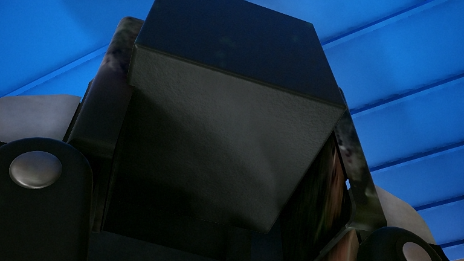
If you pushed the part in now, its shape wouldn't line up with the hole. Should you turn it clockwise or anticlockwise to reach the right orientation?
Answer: Turn it clockwise.
